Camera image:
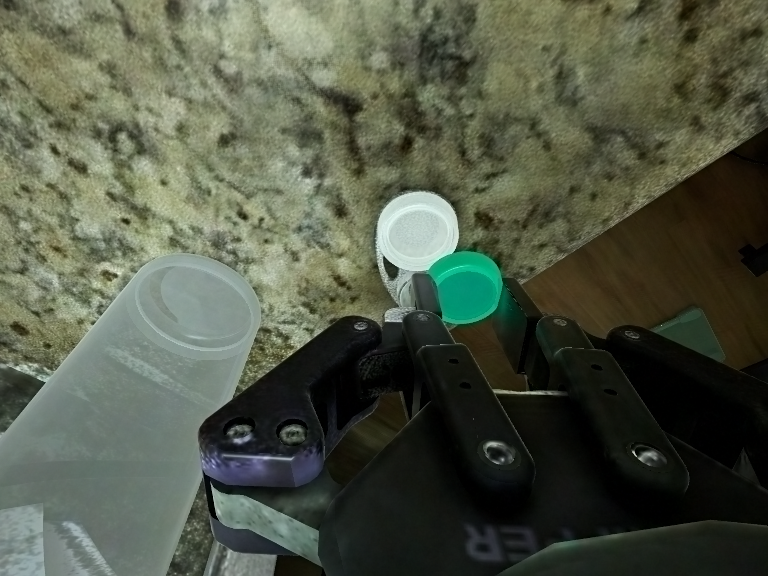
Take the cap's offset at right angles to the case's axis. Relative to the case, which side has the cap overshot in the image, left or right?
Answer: Right

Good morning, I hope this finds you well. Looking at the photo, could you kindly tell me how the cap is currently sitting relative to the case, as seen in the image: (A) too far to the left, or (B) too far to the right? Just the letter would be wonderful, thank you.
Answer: B

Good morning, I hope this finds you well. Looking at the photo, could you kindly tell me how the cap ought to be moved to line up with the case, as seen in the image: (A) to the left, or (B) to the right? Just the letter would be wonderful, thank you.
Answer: A

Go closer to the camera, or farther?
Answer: Farther.

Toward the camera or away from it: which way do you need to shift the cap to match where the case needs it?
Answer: Away
